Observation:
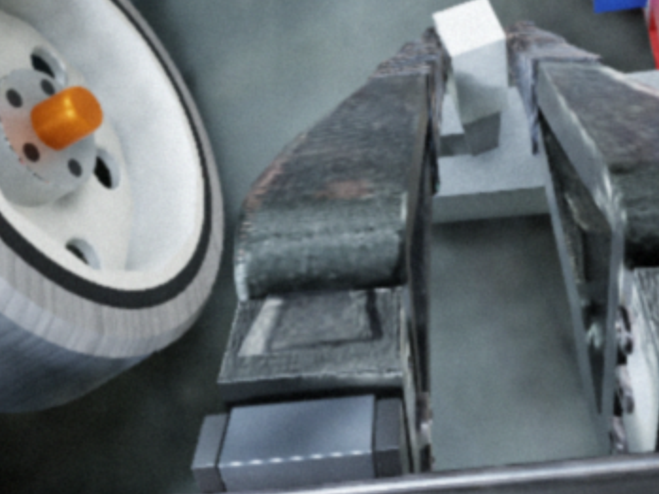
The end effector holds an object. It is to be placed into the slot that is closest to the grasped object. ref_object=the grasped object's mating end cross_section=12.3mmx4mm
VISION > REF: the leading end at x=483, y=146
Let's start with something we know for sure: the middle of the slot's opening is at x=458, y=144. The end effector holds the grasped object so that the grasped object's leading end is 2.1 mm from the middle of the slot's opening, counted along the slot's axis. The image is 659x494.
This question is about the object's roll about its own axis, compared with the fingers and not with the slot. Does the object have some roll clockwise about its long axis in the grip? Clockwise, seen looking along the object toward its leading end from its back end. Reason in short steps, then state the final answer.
Across its leading end, its midline runs from x=469, y=151 to x=497, y=141
Square in the fingers, that would run from x=469, y=147 to x=498, y=145
So it's rolled about 16° counterclockwise
=> No
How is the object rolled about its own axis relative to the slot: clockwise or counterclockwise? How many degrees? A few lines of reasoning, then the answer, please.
Across its leading end, its midline runs from x=469, y=151 to x=497, y=141
Matched to the slot, that would run from x=469, y=147 to x=498, y=145
So it's rolled about 18° counterclockwise
=> Counterclockwise, 18°
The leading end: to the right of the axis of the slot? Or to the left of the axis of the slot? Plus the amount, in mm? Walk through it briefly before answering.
Leading end at x=483, y=146, slot at x=458, y=144
Gap along the axis ≈ 2.1 mm
Pushed straight in, it lands at x=484, y=148
Its miss has a component of 26.1 px right
Scale that way ≈ 3.24 px/mm
Offset = 26.1 / 3.24 = 8.1 mm
=> Right, 8.1 mm
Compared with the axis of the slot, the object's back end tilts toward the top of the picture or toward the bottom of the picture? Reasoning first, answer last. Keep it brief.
Leading end at x=483, y=146
50 mm back along its center line: x=473, y=62
If it were straight, that would be at x=446, y=92
The difference has a component of 29.8 px toward the top of the picture
At about 4.05 px/mm, that's 29.8 / 4.05 = 7.4 mm
Its back end leans asin(7.4 / 50) = 9° that way, so its leading end points toward the bottom of the picture
=> Up
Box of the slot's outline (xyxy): [434, 131, 483, 157]
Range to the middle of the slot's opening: 20.2 cm
